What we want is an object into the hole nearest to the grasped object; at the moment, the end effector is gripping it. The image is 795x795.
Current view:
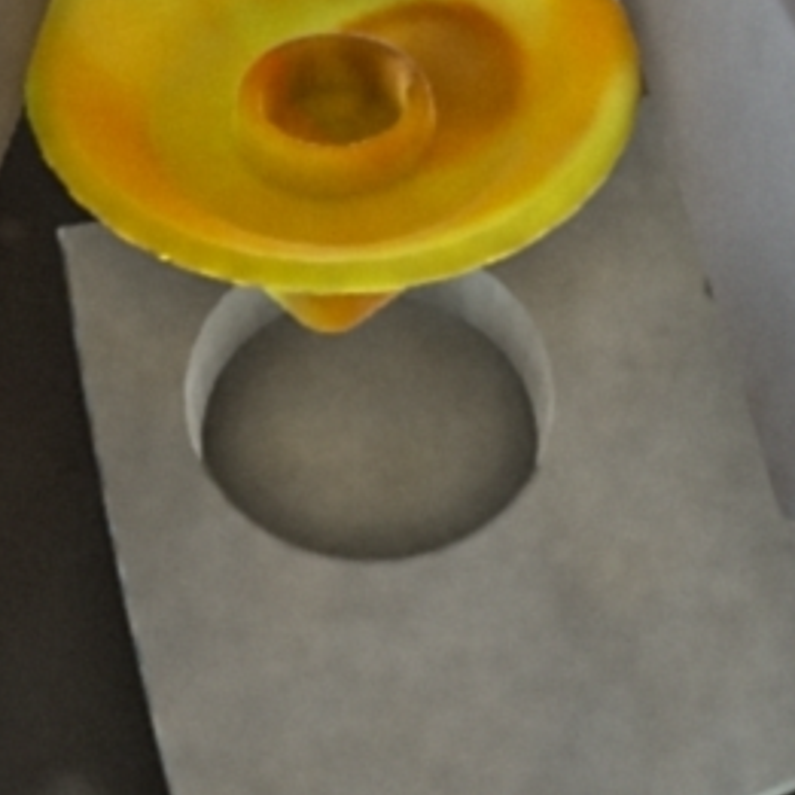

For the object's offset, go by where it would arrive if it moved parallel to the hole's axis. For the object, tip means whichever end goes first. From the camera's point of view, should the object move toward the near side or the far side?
Toward the near side.
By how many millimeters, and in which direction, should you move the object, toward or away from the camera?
8.3 mm toward the camera
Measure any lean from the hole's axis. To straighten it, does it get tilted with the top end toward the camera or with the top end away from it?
Top toward
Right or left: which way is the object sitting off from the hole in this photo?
left
